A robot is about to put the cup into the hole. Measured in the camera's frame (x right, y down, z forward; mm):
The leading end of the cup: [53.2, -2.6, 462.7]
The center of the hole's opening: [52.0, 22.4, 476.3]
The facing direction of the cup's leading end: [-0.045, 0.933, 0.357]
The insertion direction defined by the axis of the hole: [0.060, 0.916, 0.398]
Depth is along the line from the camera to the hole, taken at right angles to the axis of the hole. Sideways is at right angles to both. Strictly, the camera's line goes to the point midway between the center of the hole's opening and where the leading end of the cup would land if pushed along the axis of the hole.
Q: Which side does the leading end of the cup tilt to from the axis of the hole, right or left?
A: Left
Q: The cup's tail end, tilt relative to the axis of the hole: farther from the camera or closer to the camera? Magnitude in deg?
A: 3.1 degrees farther
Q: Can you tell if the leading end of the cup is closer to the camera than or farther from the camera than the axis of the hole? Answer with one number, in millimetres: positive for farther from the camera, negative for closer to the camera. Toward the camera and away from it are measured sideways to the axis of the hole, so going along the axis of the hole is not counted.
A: -2.2
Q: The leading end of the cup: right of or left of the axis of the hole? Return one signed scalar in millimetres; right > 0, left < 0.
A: 3.1
